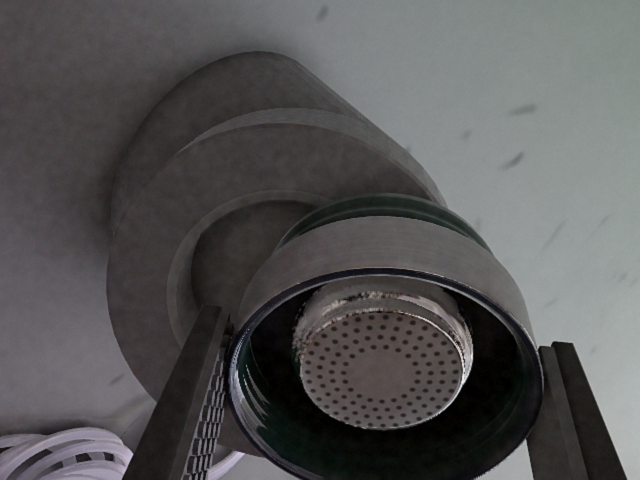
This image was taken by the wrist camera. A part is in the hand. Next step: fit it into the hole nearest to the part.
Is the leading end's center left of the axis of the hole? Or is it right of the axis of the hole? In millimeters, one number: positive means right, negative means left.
+24.8
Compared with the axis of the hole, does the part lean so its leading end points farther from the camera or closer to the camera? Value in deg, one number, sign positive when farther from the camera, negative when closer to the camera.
-14
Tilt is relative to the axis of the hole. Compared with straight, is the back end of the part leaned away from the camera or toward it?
Away from the camera
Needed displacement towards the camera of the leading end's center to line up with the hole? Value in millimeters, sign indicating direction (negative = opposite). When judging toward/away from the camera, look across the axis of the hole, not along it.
-12.3
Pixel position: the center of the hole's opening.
[285, 306]
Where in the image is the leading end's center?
[381, 292]
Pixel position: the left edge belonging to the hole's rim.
[176, 290]
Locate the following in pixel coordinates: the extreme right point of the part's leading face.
[496, 306]
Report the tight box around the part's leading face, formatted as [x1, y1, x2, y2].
[267, 191, 499, 376]
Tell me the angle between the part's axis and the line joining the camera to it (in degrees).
37 deg
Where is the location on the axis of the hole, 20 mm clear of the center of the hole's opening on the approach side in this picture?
[276, 339]
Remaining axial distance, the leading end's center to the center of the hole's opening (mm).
9.5 mm
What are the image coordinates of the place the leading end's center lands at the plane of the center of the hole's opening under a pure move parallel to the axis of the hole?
[381, 278]
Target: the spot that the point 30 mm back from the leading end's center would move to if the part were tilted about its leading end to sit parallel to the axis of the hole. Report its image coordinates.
[382, 346]
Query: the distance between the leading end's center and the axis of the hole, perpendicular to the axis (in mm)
27.7 mm
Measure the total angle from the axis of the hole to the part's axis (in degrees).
14 deg
